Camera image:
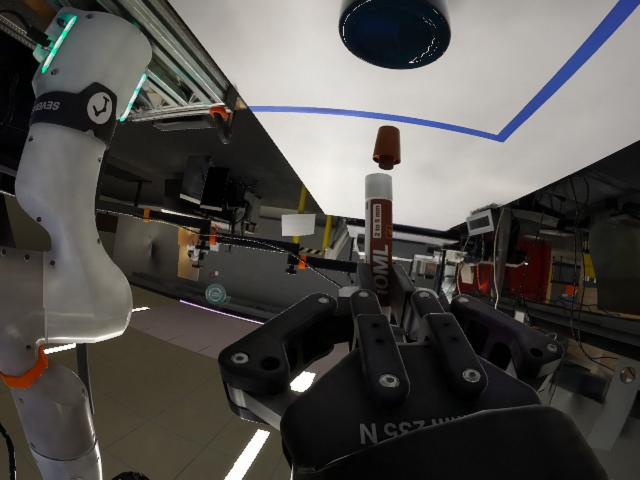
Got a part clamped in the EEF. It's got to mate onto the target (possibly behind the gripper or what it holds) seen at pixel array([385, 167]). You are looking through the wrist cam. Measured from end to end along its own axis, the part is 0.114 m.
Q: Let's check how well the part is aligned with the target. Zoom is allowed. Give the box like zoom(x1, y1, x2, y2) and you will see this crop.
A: zoom(340, 140, 440, 240)
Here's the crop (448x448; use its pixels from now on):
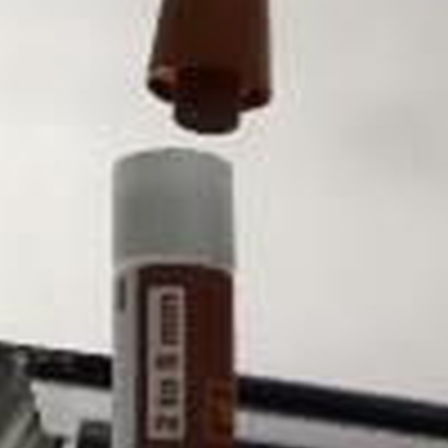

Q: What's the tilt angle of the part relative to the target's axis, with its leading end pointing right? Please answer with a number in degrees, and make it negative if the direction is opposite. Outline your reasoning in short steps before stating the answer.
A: Leading end at (172, 169)
30 mm back along its center line: (174, 370)
If it were straight, that would be at (149, 370)
The difference has a component of 24.5 px right
At about 7.07 px/mm, that's 24.5 / 7.07 = 3.5 mm
Its back end leans asin(3.5 / 30) = 7° that way, so its leading end points left
So: -7

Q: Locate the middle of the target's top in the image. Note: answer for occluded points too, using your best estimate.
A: (205, 125)

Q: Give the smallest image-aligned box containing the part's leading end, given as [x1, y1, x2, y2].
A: [112, 147, 233, 189]

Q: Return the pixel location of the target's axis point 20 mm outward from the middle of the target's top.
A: (191, 256)

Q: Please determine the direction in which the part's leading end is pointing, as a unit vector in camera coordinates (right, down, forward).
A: [0.04, -0.99, 0.13]

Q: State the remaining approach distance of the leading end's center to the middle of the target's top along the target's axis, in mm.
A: 7.0 mm

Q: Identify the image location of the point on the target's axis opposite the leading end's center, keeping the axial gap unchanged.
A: (200, 170)

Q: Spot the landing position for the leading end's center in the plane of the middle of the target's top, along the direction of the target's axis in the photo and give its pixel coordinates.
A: (177, 124)
